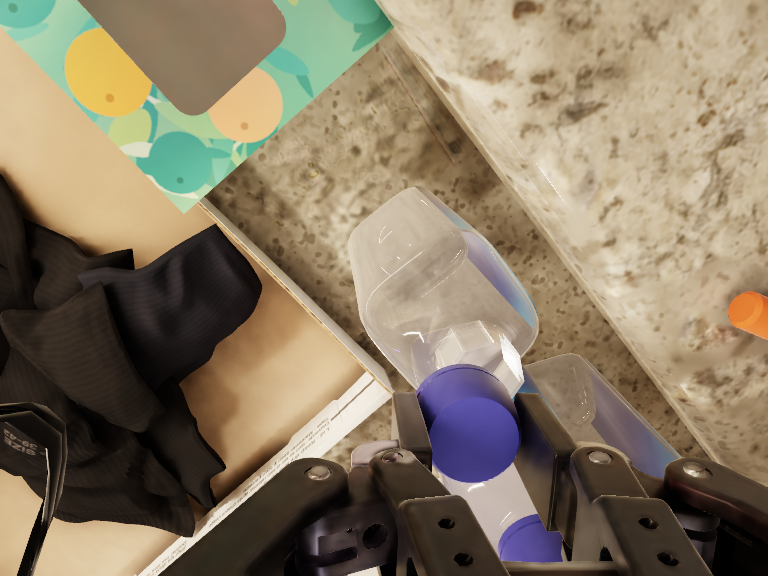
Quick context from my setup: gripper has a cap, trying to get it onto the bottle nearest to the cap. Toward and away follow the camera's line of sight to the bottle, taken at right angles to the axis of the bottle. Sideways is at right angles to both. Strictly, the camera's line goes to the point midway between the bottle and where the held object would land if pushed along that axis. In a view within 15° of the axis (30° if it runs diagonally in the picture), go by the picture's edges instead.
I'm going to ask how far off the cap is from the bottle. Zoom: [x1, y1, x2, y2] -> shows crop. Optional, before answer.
[360, 290, 570, 500]
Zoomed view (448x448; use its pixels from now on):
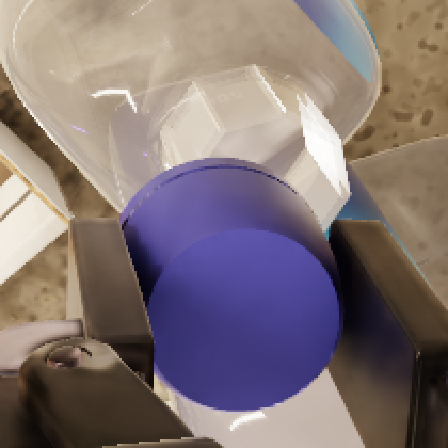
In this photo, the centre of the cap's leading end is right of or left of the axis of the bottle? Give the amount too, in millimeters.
left, 11.7 mm
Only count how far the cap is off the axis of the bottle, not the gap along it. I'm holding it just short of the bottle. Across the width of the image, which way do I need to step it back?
To the right.
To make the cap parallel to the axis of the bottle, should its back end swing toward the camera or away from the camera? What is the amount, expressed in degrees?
away, 10°
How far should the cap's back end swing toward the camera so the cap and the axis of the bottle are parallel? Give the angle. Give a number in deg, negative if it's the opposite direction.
-10
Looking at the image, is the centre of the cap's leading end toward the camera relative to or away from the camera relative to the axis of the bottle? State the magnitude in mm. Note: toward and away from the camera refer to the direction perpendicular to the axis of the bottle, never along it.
away, 3.2 mm
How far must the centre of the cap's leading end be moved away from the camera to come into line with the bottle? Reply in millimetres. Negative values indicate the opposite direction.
-3.2
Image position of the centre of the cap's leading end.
(214, 258)
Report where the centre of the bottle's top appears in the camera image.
(267, 188)
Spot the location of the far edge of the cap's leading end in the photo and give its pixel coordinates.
(260, 348)
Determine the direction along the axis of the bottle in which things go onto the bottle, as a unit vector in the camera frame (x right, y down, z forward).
[-0.10, -0.32, 0.94]
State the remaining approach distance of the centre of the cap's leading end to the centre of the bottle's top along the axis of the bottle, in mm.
5.5 mm
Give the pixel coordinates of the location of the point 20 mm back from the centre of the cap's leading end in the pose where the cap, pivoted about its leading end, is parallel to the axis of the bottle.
(249, 339)
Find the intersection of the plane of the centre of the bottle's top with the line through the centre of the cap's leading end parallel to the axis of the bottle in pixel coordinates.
(205, 239)
